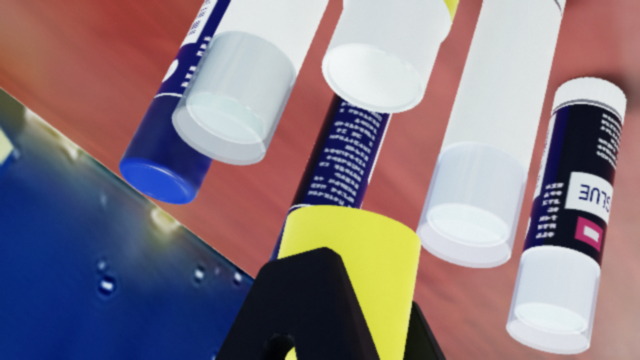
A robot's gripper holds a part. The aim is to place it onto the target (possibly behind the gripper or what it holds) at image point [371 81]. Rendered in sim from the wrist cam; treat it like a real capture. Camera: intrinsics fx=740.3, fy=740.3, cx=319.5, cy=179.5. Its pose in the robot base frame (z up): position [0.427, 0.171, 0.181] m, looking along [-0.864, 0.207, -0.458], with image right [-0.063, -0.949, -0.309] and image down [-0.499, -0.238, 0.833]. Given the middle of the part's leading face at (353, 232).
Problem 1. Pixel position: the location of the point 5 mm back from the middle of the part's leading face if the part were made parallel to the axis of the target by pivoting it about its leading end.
(345, 256)
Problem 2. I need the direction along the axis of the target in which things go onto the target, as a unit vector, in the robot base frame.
[0.00, 0.00, -1.00]
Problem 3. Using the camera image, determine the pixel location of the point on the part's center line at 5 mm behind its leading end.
(348, 257)
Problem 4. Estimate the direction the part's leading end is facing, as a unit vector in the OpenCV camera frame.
[0.20, -0.90, 0.38]
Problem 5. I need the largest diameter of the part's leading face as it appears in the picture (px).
136 px
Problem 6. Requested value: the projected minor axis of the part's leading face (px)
44 px
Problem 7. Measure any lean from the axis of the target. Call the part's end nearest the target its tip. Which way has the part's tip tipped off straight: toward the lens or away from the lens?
Toward the lens, by 5°.
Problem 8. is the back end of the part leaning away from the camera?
yes
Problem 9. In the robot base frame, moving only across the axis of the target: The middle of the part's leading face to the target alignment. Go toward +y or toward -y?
+y
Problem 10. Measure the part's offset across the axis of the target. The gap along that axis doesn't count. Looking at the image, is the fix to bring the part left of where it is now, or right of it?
The fix is to bring it left.
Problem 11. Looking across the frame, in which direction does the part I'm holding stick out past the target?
To the right.
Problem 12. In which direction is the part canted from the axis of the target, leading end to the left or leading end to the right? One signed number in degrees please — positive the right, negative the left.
-7
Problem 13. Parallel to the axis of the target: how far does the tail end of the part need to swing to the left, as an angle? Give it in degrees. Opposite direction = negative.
+7
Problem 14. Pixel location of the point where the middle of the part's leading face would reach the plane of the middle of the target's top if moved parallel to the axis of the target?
(403, 83)
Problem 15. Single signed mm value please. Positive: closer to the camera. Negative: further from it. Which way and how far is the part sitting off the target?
2.7
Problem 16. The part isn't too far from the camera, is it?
No, it isn't.
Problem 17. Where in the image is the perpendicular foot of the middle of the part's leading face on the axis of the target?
(319, 226)
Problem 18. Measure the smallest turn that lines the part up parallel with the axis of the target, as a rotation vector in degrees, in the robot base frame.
[-6, 6, 0]
